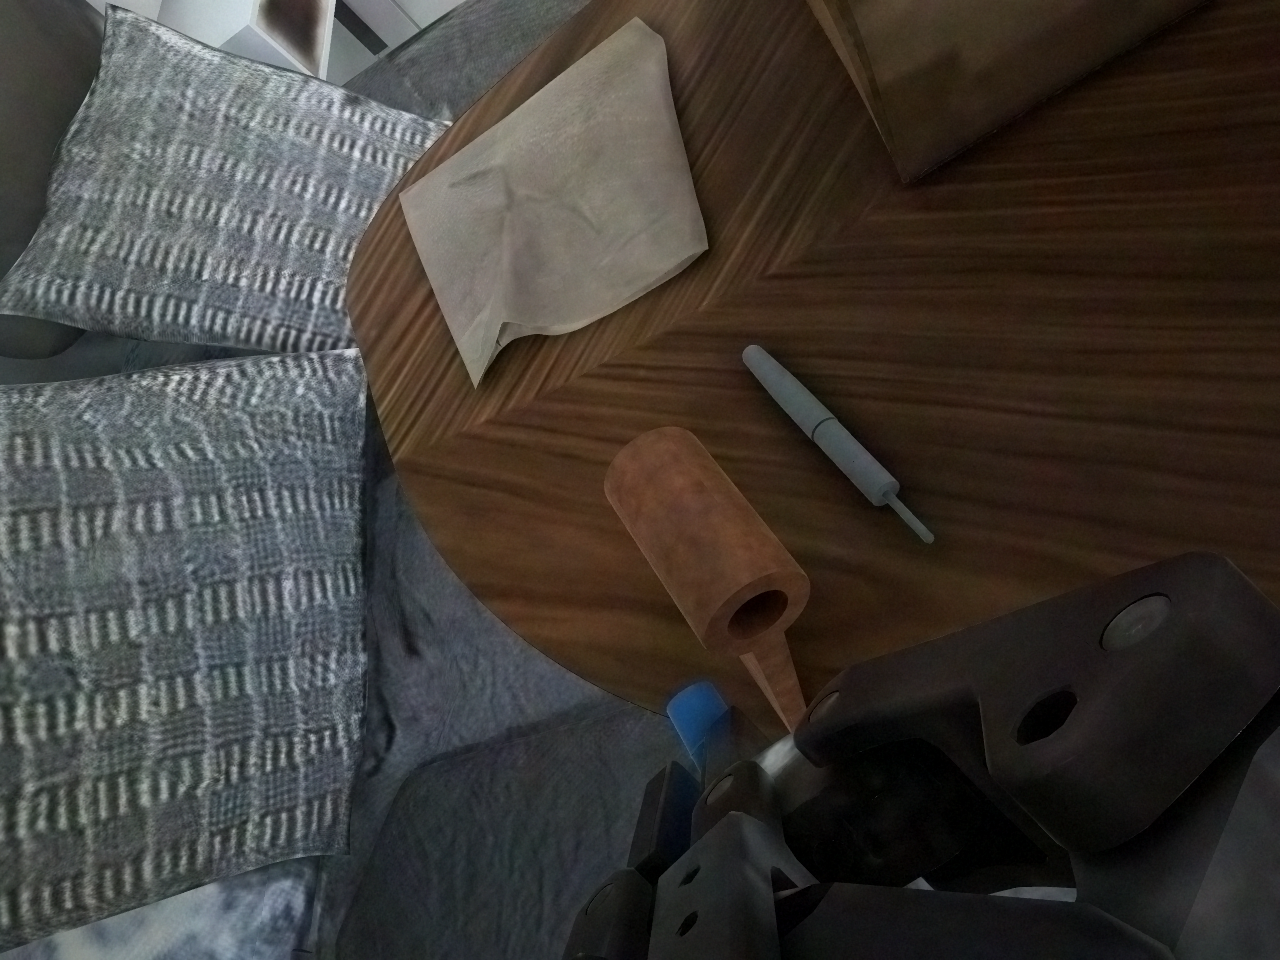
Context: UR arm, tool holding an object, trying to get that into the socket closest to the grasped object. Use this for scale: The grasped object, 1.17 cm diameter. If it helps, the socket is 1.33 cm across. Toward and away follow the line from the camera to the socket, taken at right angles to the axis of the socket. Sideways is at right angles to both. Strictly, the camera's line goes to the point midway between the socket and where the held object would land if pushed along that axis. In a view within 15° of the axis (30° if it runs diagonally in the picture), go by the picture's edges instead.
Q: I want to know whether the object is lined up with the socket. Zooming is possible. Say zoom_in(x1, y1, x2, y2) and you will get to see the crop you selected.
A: zoom_in(500, 520, 830, 850)
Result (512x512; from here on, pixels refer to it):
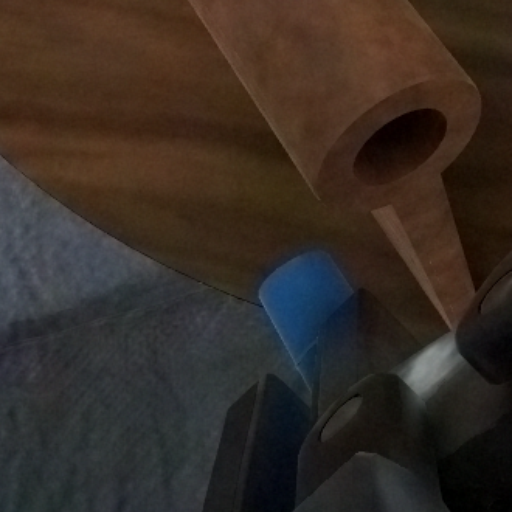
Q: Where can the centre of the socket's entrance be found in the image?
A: [400, 147]
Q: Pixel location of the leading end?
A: [293, 274]
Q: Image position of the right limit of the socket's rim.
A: [445, 117]
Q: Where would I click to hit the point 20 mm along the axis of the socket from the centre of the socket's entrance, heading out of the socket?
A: [492, 275]
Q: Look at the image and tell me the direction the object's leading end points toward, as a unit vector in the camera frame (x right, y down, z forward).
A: [-0.47, -0.69, 0.55]
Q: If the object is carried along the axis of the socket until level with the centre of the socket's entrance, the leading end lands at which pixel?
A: [286, 262]
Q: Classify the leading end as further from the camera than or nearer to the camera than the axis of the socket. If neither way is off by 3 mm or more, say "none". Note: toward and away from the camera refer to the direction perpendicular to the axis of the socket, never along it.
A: Further
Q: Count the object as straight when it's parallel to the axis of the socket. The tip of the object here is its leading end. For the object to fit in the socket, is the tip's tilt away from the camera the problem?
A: No
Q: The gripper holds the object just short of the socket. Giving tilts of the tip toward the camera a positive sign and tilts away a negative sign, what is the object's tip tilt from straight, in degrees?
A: +7°
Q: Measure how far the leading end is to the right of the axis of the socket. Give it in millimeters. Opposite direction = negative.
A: -19.7
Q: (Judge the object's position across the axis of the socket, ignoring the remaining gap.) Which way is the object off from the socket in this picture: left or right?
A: left
